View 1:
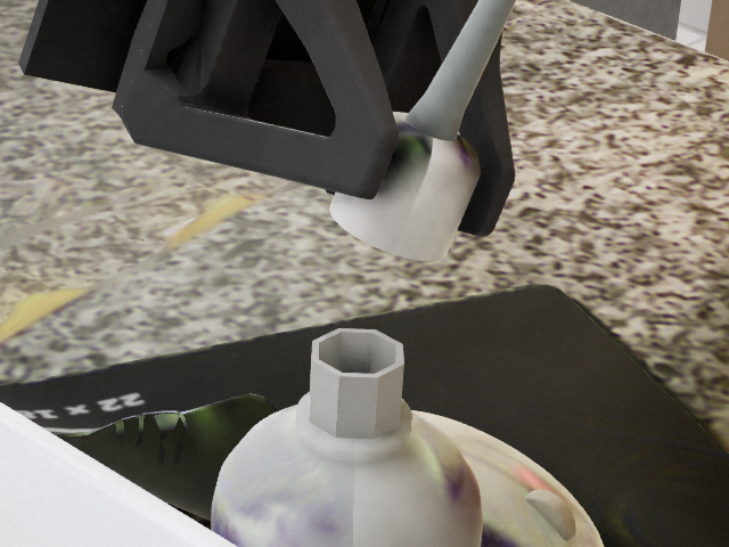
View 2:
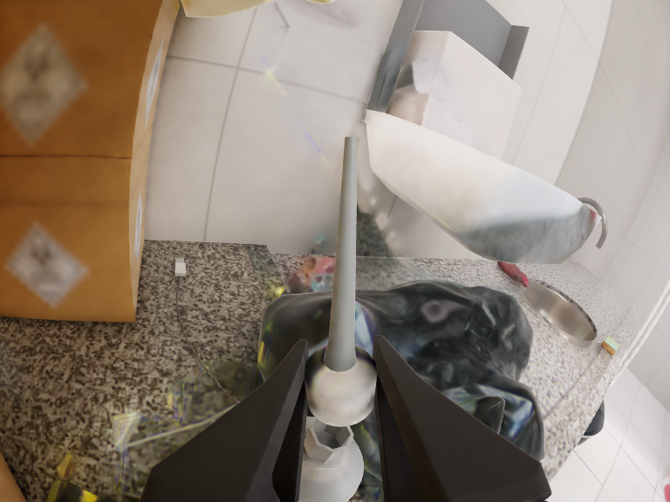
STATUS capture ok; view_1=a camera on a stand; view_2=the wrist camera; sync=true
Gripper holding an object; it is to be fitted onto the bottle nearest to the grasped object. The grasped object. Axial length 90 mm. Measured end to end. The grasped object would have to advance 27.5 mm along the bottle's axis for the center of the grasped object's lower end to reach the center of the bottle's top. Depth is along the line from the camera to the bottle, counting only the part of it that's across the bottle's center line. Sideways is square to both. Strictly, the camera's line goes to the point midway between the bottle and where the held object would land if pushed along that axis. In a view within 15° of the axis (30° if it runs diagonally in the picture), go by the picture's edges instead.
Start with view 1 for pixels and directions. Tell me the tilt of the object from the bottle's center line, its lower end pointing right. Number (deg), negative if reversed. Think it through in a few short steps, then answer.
Lower end at (388, 229)
30 mm back along its center line: (443, 94)
If it were straight, that would be at (397, 92)
The difference has a component of 45.8 px right
At about 5.19 px/mm, that's 45.8 / 5.19 = 8.8 mm
Its tail end leans asin(8.8 / 30) = 17° that way, so its lower end points left
So: -17

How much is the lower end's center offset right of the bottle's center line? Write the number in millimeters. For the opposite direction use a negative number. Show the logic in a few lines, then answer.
Lower end at (388, 229), bottle at (357, 352)
Gap along the axis ≈ 27.5 mm
Pushed straight on, it lands at (380, 347)
Its miss has a component of 22.7 px right
Scale that way ≈ 4.9 px/mm
Offset = 22.7 / 4.9 = 4.6 mm
So: 4.6

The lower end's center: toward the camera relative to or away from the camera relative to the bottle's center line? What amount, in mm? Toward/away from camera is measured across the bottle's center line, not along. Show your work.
View 1: lower end at (388, 229), bottle at (357, 352)
View 2: lower end at (341, 398), bottle at (332, 432)
Let g be the gap along the axis, d the offset away from view 1's camera, and s the offset to the right in view 1
s ≈ 4.6 mm
In view 1 it looks 24.5 mm out along the axis: 0.85 g + 0.53 d = 24.5
In view 2 it looks 12.7 mm out along the axis: 0.54 g - 0.84 d - 0.07 s = 12.7
Solving: g = 27.5 mm, d = 2.2 mm
So: Away, 2.2 mm

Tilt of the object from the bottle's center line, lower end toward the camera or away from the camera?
Toward
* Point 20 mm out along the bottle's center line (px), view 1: (362, 266)
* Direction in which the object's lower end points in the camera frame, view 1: [-0.35, 0.87, 0.35]
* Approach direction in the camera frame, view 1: [-0.05, 0.87, 0.50]
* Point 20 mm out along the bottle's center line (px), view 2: (347, 410)
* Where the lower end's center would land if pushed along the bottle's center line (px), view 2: (321, 431)
